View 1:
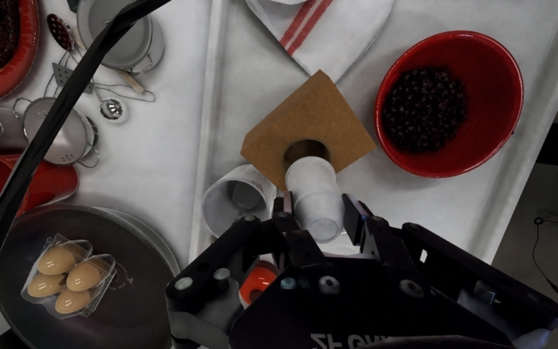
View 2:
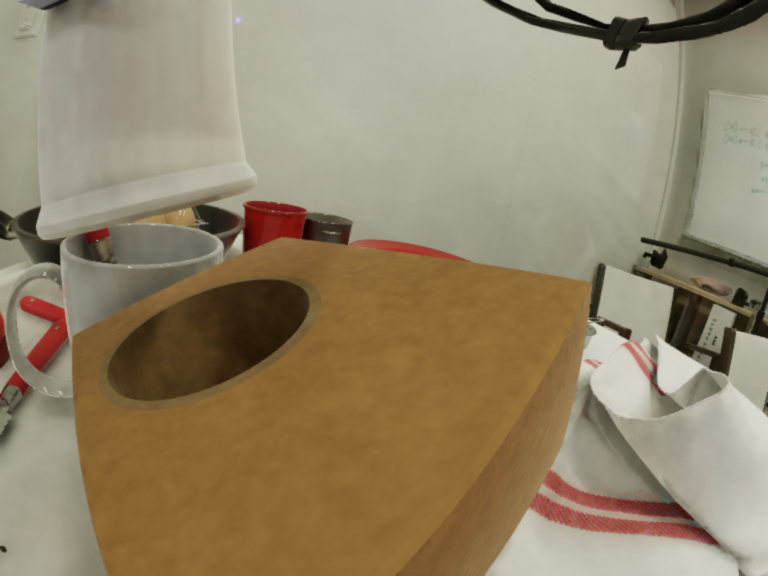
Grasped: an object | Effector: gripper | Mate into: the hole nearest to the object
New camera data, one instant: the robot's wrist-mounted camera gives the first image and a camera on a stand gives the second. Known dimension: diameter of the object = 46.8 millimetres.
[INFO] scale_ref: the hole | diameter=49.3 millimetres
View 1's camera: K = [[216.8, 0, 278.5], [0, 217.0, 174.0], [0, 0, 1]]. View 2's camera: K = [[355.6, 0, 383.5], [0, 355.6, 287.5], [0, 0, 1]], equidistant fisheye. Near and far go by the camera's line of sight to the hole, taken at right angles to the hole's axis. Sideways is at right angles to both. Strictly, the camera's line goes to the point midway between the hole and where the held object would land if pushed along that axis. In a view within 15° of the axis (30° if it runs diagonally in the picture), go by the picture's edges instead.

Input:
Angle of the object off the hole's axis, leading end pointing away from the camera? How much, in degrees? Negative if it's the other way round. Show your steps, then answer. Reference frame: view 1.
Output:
If it were straight, the object would be seen about 35° from end-on
It's seen about 28° from end-on
Its rear end leans 35 - 28 = 7° closer to the camera, so its leading end points farther from the camera
Answer: 7
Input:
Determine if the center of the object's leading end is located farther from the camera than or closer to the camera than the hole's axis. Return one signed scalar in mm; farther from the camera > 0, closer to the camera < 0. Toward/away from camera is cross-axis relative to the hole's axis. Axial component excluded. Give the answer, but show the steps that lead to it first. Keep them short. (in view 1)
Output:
View 1: leading end at [310, 179], hole at [306, 161]
View 2: leading end at [147, 206], hole at [203, 327]
Let g be the gap along the axis, d the offset away from view 1's camera, and s the offset to the right in view 1
s ≈ -0.3 mm
In view 1 it looks 17.2 mm out along the axis: 0.51 g + 0.86 d = 17.2
In view 2 it looks 26.8 mm out along the axis: 0.93 g + 0.09 d - 0.37 s = 26.8
Solving: g = 28.4 mm, d = 3.2 mm
Answer: 3.2
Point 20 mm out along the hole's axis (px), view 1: [308, 171]
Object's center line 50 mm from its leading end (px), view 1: [318, 210]
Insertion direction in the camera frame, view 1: [-0.01, -0.55, 0.84]
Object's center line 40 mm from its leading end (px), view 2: [137, 16]
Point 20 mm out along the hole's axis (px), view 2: [172, 241]
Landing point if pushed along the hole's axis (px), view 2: [190, 330]
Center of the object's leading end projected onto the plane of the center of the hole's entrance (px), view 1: [306, 163]
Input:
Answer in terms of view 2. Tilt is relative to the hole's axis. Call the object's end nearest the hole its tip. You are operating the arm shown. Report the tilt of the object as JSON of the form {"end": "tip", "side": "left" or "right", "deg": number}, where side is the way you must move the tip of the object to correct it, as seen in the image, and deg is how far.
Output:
{"end": "tip", "side": "right", "deg": 7}
